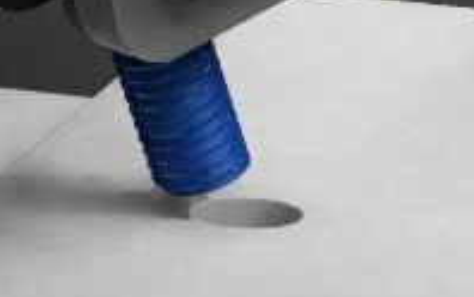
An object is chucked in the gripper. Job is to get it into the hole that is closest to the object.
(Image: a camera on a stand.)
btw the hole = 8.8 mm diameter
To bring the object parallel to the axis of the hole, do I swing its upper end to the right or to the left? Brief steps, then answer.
Bottom at [202, 170]
10 mm back along its center line: [168, 66]
If it were straight, that would be at [206, 50]
The difference has a component of 37.6 px to the left
At about 12.47 px/mm, that's 37.6 / 12.47 = 3.0 mm
Its upper end leans asin(3.0 / 10) = 17° that way, so its bottom points to the right
Answer: right
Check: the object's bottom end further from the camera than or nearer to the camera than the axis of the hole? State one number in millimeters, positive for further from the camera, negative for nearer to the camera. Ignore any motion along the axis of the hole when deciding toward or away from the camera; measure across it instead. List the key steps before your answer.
Bottom at [202, 170], hole at [246, 211]
Gap along the axis ≈ 3.6 mm
Pushed straight in, it lands at [200, 212]
Its miss has a component of 2.3 px nearer to the camera
Scale that way ≈ 3.41 px/mm
Offset = 2.3 / 3.41 = 0.7 mm
Answer: -0.7
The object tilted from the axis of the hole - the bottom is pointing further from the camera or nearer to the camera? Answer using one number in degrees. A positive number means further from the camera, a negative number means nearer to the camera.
+15
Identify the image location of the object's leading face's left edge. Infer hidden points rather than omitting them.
[153, 181]
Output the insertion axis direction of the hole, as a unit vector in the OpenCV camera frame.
[-0.06, 0.96, 0.28]
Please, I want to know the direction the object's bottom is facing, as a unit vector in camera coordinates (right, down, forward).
[0.23, 0.82, 0.52]
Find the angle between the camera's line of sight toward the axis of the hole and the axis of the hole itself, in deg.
74
